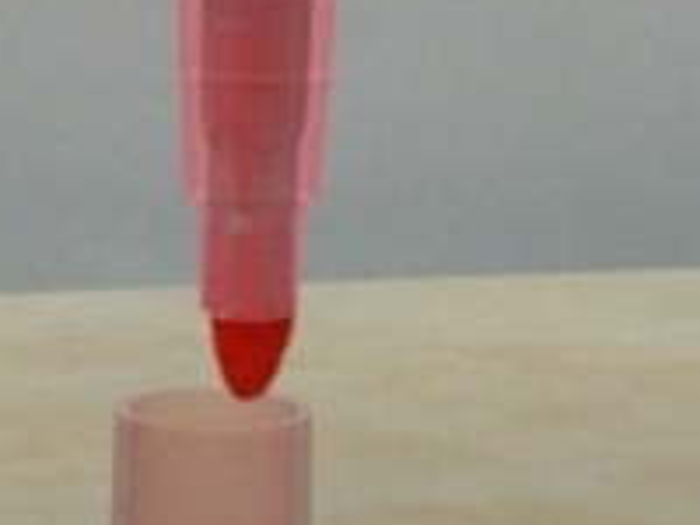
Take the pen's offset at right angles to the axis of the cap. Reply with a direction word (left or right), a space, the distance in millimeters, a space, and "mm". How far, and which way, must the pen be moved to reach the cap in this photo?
left 2 mm
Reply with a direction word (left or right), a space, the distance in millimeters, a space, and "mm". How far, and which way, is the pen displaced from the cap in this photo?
right 2 mm
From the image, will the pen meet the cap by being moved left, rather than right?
Yes
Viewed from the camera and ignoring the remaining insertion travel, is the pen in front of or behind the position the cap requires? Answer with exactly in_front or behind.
in_front
